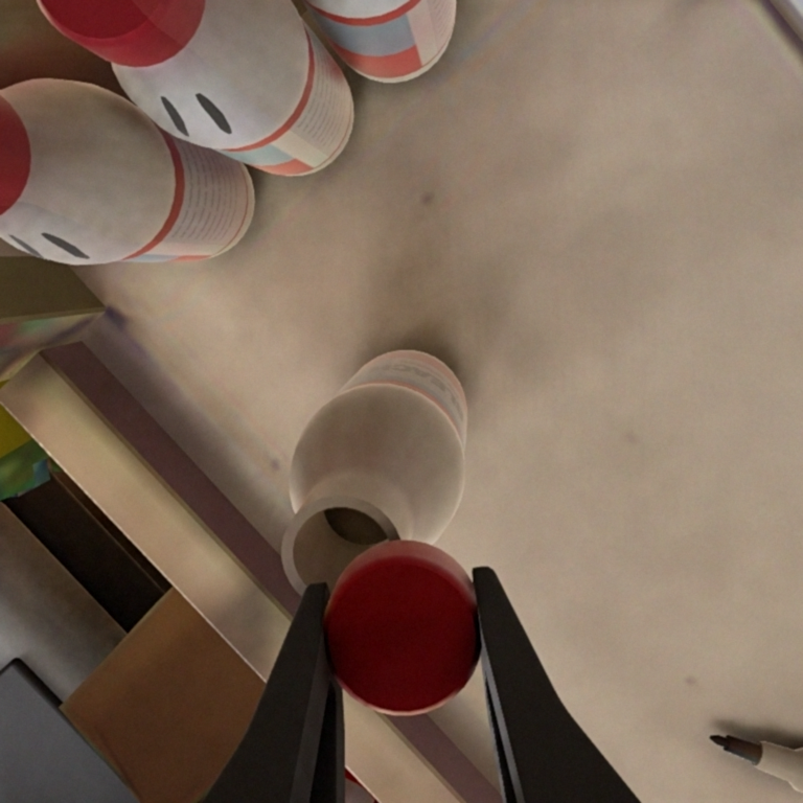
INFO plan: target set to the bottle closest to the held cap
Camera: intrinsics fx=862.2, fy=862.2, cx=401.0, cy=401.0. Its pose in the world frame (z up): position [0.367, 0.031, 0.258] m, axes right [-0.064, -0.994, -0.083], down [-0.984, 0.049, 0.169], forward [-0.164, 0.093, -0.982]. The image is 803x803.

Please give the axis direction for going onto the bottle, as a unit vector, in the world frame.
[0.00, 0.00, -1.00]
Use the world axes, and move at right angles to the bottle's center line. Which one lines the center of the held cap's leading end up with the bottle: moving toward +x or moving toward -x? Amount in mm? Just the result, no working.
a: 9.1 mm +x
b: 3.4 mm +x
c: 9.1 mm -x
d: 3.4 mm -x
a
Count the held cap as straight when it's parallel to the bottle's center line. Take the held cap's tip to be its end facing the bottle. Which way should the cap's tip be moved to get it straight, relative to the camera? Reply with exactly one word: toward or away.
toward
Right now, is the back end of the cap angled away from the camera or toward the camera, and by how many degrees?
Toward the camera, 10 degrees
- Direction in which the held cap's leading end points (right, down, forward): [0.04, 0.00, 1.00]
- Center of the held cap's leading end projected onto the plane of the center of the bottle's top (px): (406, 603)
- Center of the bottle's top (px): (342, 555)
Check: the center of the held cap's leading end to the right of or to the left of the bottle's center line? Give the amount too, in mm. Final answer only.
Right, 13.1 mm
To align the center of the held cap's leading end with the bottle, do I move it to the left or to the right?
Left
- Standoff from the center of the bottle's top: 4.5 mm
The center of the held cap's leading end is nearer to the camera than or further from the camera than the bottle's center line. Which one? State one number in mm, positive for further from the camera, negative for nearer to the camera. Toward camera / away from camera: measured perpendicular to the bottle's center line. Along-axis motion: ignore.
4.9
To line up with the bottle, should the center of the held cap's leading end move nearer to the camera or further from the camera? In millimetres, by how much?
Nearer, 4.9 mm
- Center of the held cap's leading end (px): (404, 614)
